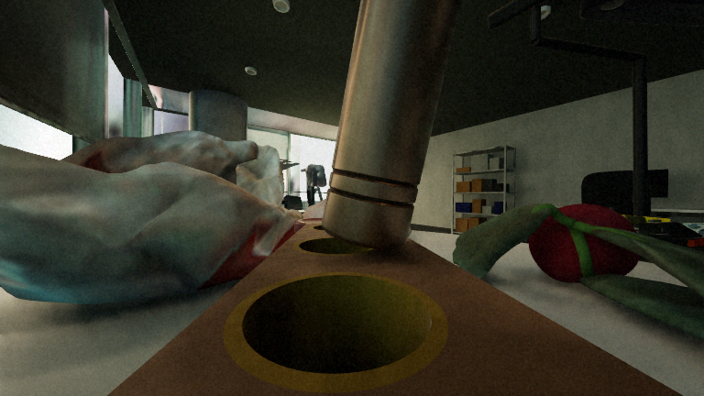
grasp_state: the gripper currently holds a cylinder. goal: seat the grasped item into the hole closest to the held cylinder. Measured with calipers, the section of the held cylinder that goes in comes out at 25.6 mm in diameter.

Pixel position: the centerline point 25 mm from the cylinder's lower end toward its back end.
(379, 150)

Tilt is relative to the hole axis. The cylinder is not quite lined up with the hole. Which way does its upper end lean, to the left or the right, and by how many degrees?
To the right, 10°

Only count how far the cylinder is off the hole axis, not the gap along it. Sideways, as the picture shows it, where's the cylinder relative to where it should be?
Too far right

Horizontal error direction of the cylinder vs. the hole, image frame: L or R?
R

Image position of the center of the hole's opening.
(338, 244)

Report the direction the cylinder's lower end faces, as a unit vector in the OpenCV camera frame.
[-0.19, 0.97, 0.12]

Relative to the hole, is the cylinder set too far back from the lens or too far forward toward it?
Too far forward toward the lens, 10.2 mm.

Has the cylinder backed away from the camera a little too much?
No

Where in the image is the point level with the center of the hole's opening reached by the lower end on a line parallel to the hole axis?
(362, 251)

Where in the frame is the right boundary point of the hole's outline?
(376, 244)

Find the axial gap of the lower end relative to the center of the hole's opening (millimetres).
5.4

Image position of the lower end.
(363, 233)

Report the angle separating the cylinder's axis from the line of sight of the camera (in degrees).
75

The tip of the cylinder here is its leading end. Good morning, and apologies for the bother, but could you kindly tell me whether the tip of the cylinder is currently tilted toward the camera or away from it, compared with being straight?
Away

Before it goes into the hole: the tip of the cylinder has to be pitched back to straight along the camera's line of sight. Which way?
Toward the lens
